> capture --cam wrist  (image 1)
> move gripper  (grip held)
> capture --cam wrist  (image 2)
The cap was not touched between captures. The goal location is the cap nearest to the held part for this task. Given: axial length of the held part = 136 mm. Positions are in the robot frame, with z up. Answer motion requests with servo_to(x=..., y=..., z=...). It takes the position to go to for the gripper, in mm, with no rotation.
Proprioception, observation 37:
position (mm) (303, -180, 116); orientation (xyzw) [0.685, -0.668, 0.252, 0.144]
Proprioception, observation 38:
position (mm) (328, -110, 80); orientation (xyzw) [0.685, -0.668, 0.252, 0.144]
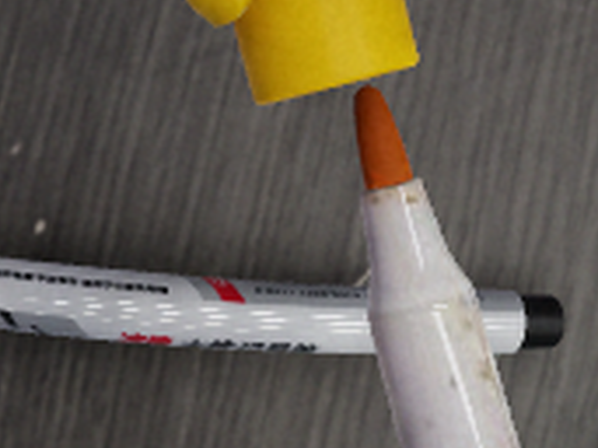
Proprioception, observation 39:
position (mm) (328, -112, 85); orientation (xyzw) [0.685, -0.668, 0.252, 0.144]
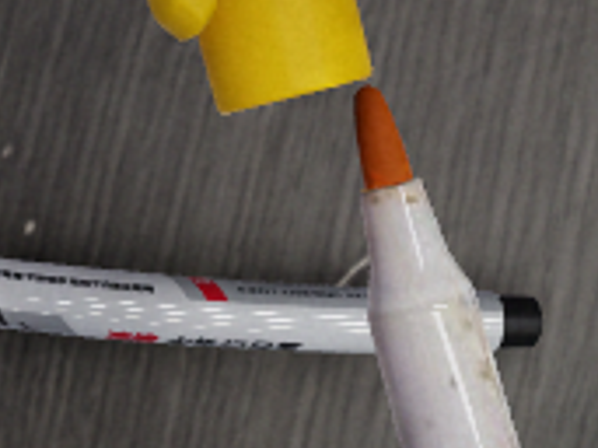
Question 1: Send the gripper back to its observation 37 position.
servo_to(x=303, y=-180, z=116)

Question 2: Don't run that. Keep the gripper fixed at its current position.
servo_to(x=328, y=-112, z=85)

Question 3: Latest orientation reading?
[0.685, -0.668, 0.252, 0.144]
